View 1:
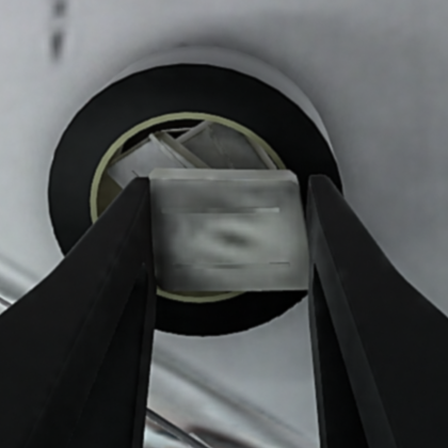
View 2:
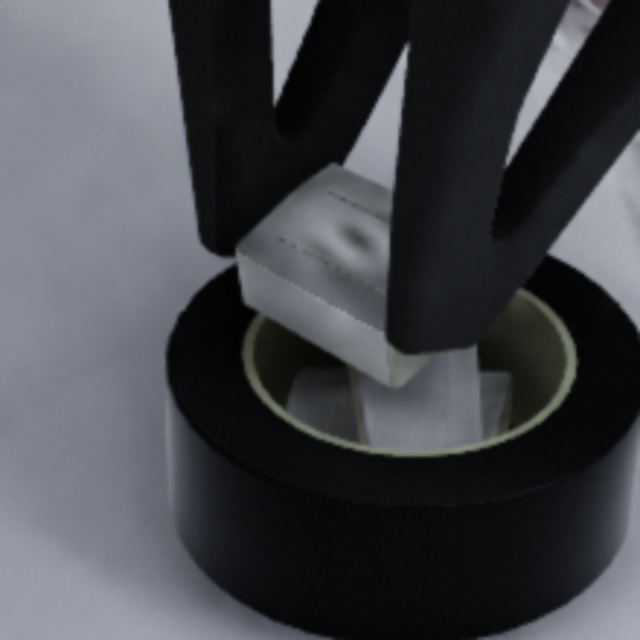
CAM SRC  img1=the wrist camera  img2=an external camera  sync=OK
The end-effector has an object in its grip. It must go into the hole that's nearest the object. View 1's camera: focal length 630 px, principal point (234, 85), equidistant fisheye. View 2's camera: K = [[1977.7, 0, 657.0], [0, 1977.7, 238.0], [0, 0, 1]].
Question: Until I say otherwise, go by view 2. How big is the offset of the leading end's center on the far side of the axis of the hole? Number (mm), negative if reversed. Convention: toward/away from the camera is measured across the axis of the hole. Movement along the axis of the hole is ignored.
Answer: 4.9

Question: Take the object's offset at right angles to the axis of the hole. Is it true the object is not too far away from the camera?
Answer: No

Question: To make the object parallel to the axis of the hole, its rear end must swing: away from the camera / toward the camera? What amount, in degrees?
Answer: Away, 5°

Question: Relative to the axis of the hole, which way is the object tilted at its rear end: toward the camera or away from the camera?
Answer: Toward
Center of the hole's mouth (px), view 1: (192, 213)
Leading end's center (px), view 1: (232, 222)
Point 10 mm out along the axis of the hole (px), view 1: (186, 237)
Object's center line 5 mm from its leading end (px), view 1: (231, 230)
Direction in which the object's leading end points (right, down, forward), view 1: [0.03, -0.07, 1.00]
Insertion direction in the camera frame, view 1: [0.04, -0.21, 0.98]
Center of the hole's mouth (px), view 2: (411, 350)
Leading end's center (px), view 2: (363, 298)
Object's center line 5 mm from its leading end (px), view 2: (360, 265)
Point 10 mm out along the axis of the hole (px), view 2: (415, 281)
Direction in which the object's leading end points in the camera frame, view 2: [-0.01, 0.78, 0.63]
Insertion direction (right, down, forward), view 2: [-0.11, 0.84, 0.54]
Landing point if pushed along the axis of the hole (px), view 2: (363, 324)
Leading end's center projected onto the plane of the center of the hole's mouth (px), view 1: (233, 213)
